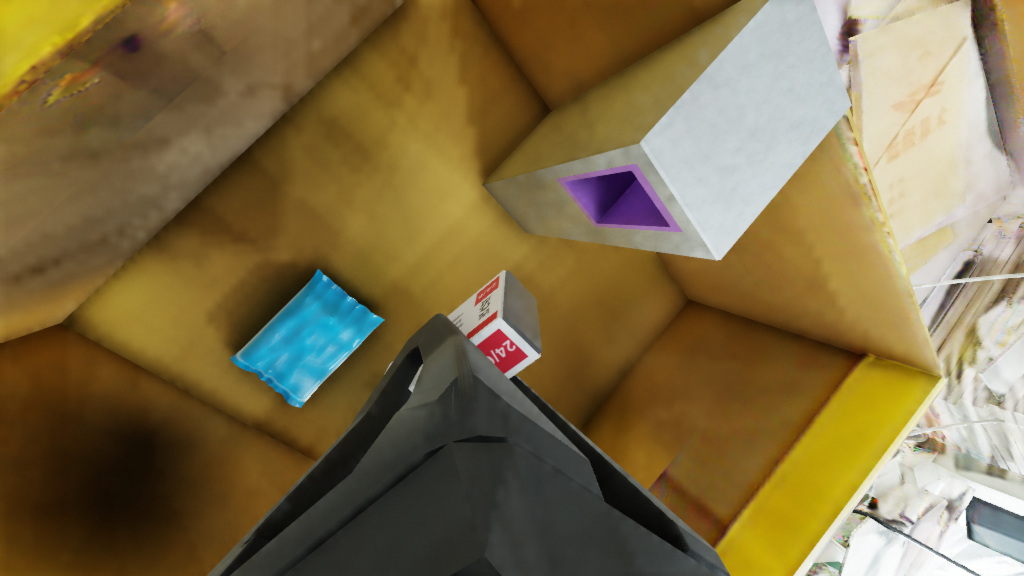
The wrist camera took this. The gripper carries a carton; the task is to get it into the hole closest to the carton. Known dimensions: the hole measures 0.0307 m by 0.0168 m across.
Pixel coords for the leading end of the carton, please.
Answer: (523, 306)
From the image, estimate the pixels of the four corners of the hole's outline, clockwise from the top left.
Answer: (563, 181), (631, 170), (670, 227), (596, 223)
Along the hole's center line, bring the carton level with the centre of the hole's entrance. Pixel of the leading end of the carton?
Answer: (607, 213)
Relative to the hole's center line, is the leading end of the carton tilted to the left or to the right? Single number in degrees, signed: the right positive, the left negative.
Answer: +9.7
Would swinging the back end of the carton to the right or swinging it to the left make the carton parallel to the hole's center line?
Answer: Right
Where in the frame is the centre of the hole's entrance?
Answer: (610, 201)
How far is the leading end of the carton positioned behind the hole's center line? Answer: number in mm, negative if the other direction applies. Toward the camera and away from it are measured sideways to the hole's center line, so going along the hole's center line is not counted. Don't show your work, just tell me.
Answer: +7
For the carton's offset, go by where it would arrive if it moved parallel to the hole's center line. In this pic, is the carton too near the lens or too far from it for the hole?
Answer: Too far
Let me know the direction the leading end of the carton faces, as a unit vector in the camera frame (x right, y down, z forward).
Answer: [0.75, -0.60, -0.29]
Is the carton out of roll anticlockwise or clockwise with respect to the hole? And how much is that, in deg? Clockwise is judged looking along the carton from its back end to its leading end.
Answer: 4.1 degrees anticlockwise
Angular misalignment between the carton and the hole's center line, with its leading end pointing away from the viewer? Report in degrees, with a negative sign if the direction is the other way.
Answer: -21.8
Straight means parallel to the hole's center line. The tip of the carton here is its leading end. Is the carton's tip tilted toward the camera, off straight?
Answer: Yes.
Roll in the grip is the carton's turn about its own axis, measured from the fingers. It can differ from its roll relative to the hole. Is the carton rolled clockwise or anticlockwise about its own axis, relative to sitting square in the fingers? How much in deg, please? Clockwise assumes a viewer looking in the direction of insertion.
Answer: 8.1 degrees anticlockwise
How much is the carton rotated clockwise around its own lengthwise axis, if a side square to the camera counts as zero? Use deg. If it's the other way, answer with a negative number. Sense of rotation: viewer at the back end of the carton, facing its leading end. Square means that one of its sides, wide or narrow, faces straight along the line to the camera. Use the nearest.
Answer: +22.6
